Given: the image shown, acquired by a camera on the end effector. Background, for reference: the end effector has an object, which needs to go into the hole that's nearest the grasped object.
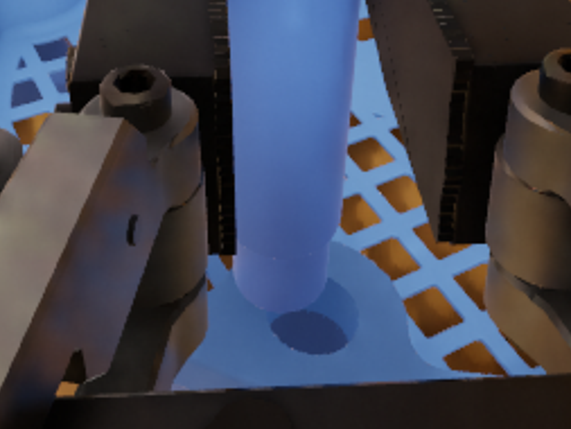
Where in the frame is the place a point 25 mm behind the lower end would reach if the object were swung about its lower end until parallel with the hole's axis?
[291, 180]
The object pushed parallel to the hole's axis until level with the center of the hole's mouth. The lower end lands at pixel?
[274, 320]
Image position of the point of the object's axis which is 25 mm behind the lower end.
[282, 190]
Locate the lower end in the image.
[280, 272]
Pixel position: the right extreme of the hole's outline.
[358, 321]
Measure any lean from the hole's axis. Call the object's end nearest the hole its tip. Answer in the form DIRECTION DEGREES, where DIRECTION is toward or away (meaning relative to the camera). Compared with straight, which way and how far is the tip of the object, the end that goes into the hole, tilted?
away 6
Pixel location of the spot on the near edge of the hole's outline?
[307, 353]
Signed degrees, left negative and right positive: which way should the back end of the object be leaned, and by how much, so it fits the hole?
+3°
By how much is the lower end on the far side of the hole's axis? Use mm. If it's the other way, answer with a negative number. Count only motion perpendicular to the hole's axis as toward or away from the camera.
-3.5
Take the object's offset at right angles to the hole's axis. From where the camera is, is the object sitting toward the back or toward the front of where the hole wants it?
front
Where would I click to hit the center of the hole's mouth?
[312, 312]
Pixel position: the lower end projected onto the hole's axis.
[319, 264]
